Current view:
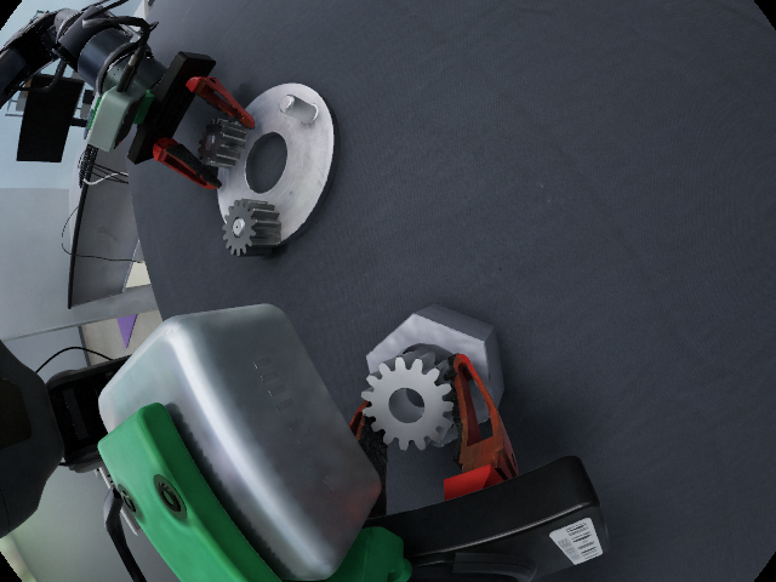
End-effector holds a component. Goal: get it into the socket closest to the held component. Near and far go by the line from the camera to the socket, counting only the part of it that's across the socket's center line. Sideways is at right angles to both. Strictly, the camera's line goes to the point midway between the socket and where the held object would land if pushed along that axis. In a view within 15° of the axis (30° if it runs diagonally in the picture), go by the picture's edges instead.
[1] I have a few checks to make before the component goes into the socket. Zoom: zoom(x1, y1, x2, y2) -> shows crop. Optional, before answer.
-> zoom(340, 300, 490, 450)
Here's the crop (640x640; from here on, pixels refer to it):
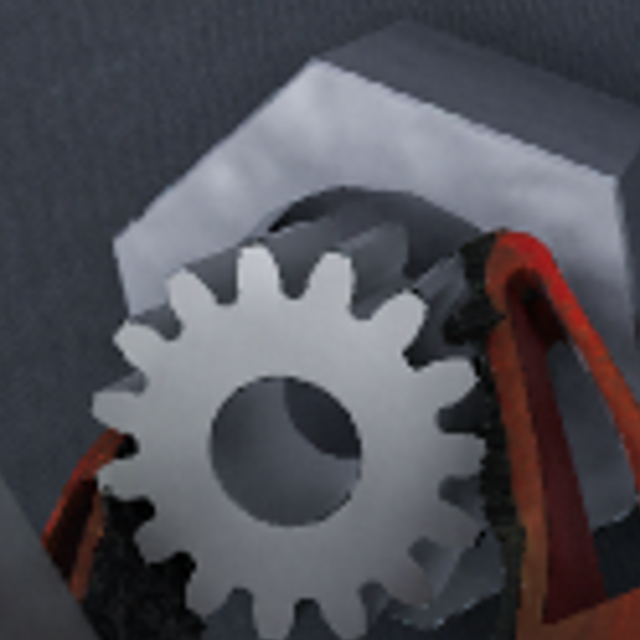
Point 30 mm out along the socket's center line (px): (268, 472)
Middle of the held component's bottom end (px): (348, 395)
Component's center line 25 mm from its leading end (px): (285, 451)
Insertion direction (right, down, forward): [0.45, -0.10, 0.89]
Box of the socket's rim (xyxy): [207, 188, 555, 528]
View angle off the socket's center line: 30 deg
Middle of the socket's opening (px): (373, 366)
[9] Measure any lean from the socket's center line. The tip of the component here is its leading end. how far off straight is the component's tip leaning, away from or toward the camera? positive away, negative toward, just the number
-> +12°
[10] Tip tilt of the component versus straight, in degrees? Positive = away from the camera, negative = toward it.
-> +12°
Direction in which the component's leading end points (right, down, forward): [0.34, 0.07, 0.94]
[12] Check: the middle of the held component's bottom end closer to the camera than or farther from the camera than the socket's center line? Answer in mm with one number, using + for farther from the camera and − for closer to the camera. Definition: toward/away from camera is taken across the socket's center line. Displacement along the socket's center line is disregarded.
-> 2.6
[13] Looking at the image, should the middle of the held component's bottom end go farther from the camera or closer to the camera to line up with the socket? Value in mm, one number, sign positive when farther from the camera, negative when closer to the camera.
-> -2.6
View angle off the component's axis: 20 deg
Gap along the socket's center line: 4.5 mm
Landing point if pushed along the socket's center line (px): (361, 381)
